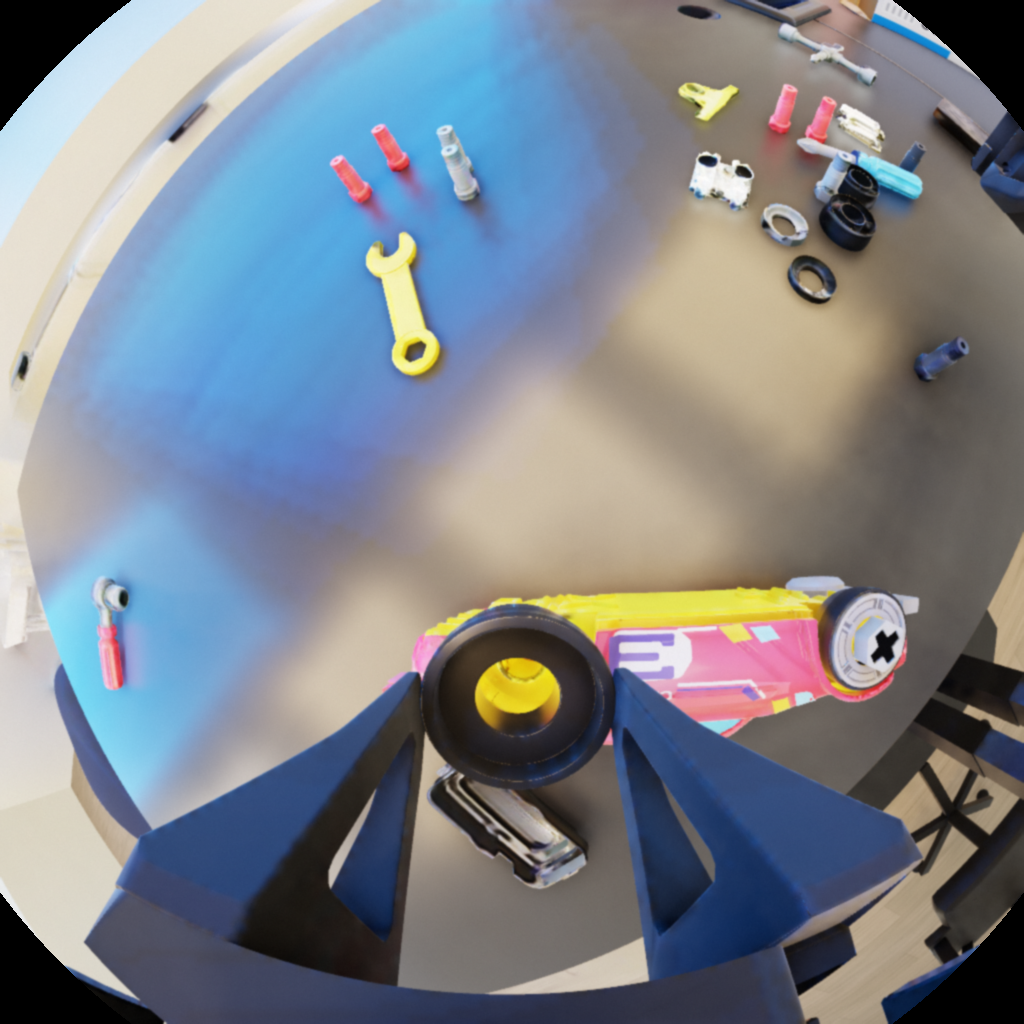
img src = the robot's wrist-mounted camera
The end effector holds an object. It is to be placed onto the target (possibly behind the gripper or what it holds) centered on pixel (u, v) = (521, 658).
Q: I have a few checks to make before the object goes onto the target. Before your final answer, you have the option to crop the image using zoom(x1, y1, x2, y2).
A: zoom(400, 530, 660, 790)
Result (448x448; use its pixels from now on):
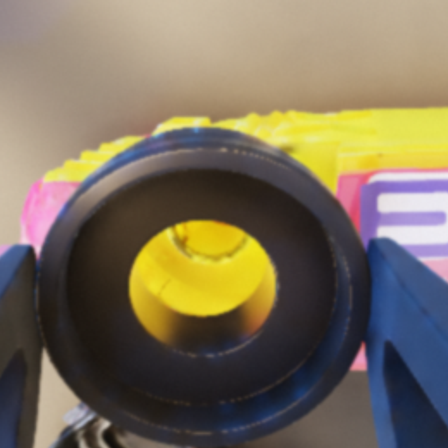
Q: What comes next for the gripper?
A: Swing the object's back end 11° to the left, pivoting on its leading end. Shift the object 6.1 mm to the left and 4.9 mm toward the bottom of the picture. Then push it straight on.
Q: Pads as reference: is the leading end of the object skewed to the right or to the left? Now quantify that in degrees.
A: 0°
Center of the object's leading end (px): (202, 256)
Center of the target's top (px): (209, 221)
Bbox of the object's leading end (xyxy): [68, 125, 336, 373]
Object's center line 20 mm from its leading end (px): (202, 301)
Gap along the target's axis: 40.5 mm
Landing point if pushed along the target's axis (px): (237, 201)
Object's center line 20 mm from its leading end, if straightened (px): (175, 297)
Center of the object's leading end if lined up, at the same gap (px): (166, 281)
